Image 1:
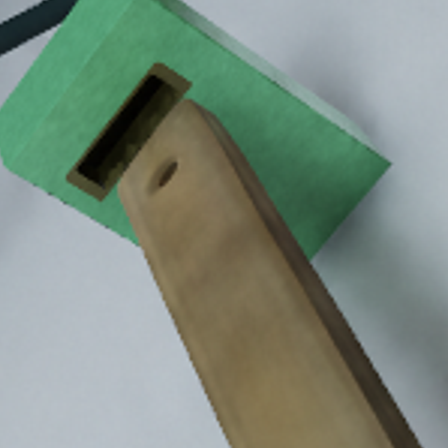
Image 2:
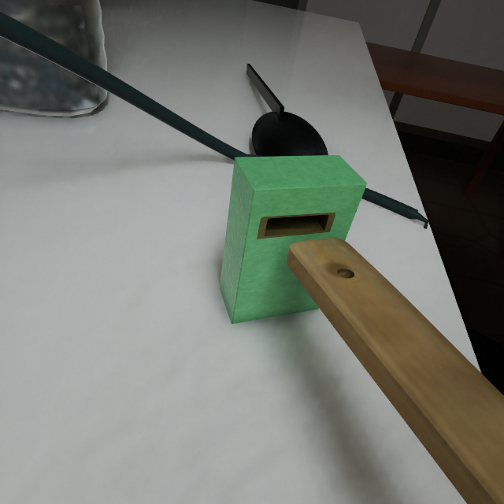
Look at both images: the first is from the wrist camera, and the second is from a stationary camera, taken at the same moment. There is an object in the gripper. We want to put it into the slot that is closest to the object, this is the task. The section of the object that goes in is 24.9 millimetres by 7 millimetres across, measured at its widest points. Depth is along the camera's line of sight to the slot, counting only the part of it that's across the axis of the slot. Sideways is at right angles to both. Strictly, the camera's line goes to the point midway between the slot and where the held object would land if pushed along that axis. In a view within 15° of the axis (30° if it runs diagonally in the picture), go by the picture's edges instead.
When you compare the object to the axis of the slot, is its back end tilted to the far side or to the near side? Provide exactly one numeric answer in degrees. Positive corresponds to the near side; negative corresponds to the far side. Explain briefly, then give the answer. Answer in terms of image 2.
If it were straight, the object would be seen about 50° from end-on
It's seen about 45° from end-on
Its back end leans 50 - 45 = 5° to the near side, so its leading end points to the far side
Answer: 5
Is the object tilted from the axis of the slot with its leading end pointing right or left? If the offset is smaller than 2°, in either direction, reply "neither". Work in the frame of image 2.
Left
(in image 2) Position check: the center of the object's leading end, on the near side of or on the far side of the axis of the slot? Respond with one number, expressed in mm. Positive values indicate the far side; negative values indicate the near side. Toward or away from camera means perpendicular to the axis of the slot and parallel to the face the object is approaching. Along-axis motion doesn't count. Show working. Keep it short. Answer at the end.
Image 2: leading end at [311, 245], slot at [297, 224]
Image 1: leading end at [160, 146], slot at [127, 131]
Let g be the gap along the axis, d the offset away from image 2's camera, and s the offset to the right in image 2
s ≈ 0.3 mm
In image 2 it looks 9.8 mm out along the axis: 0.72 g + 0.7 d = 9.8
In image 1 it looks 4.4 mm across the axis (right is positive): 0.89 d + 0.45 s = 4.4
Solving: g = 9.0 mm, d = 4.8 mm
Answer: 4.8
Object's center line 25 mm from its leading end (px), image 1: [182, 188]
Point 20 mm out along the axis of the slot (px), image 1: [150, 172]
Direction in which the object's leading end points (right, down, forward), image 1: [-0.15, -0.41, 0.90]
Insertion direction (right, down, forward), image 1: [-0.23, -0.49, 0.84]
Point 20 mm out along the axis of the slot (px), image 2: [319, 258]
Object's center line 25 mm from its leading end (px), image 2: [347, 285]
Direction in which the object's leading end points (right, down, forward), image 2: [-0.35, -0.55, 0.76]
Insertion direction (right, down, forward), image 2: [-0.31, -0.65, 0.69]
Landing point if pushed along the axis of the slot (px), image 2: [302, 231]
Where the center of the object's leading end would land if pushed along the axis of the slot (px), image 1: [149, 128]
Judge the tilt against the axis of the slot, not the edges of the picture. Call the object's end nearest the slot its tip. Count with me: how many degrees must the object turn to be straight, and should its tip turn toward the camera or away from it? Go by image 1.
7 degrees, toward the camera.
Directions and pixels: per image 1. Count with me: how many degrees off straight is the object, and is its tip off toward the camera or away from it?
7 degrees, away from the camera.
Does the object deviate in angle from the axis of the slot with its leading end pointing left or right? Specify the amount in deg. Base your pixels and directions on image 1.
1° right
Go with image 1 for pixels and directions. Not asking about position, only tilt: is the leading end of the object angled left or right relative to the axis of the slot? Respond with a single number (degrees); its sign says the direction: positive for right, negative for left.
1
